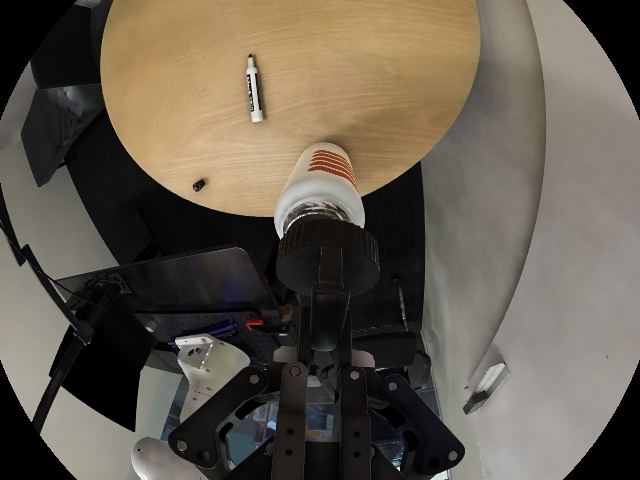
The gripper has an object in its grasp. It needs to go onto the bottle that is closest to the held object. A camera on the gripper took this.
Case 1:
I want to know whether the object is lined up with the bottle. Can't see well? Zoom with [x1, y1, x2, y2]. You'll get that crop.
[170, 70, 470, 370]
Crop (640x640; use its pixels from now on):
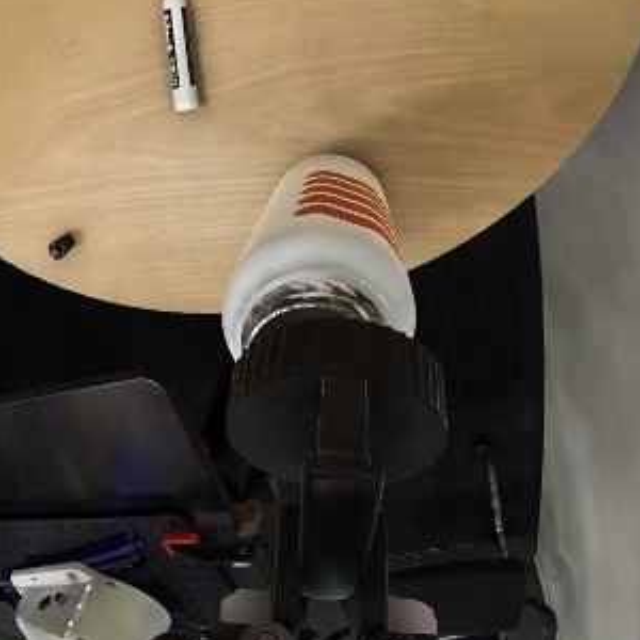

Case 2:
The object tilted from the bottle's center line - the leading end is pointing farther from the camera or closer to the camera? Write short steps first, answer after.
If it were straight, the object would be seen about 36° from end-on
It's seen about 54° from end-on
Its back end leans 54 - 36 = 18° farther from the camera, so its leading end points closer to the camera
Answer: closer

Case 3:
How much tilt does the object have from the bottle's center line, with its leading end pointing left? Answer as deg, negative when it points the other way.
0

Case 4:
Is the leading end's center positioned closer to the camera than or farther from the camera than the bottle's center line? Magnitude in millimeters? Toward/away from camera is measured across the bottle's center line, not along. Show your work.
Leading end at (338, 388), bottle at (313, 367)
Gap along the axis ≈ 32.3 mm
Pushed straight on, it lands at (339, 338)
Its miss has a component of 31.2 px closer to the camera
Scale that way ≈ 2.16 px/mm
Offset = 31.2 / 2.16 = 14.4 mm
Answer: closer, 14.4 mm
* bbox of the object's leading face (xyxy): [233, 315, 443, 440]
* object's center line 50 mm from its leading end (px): (330, 533)
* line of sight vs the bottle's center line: 34°
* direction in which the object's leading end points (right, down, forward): [0.06, -0.78, 0.63]
